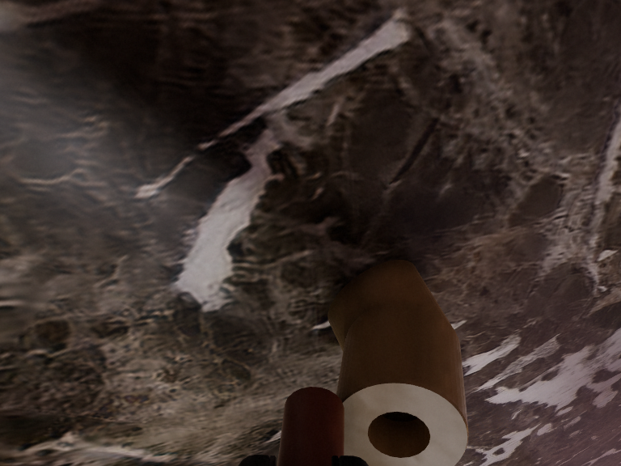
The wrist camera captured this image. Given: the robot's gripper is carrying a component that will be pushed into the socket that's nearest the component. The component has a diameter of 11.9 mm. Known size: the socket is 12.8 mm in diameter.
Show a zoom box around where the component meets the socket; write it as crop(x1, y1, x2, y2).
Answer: crop(130, 96, 500, 466)
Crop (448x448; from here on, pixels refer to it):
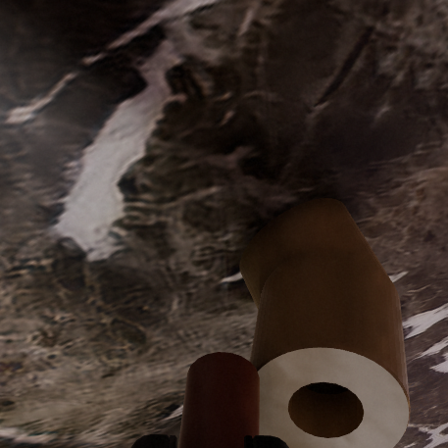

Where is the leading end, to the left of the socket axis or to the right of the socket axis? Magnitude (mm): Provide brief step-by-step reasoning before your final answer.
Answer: Leading end at (223,374), socket at (325,410)
Gap along the axis ≈ 2.7 mm
Pushed straight in, it lands at (225,363)
Its miss has a component of 104.7 px to the left
Scale that way ≈ 5.93 px/mm
Offset = 104.7 / 5.93 = 17.7 mm
=> 17.7 mm left

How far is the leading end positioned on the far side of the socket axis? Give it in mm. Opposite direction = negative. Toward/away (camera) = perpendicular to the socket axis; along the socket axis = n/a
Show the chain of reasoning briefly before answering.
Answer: Leading end at (223,374), socket at (325,410)
Gap along the axis ≈ 2.7 mm
Pushed straight in, it lands at (225,363)
Its miss has a component of 32.4 px nearer to the camera
Scale that way ≈ 4.4 px/mm
Offset = 32.4 / 4.4 = 7.4 mm
=> -7.4
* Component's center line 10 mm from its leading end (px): (220,420)
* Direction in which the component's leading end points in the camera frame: [0.05, -0.48, 0.88]
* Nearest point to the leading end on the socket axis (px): (325,422)
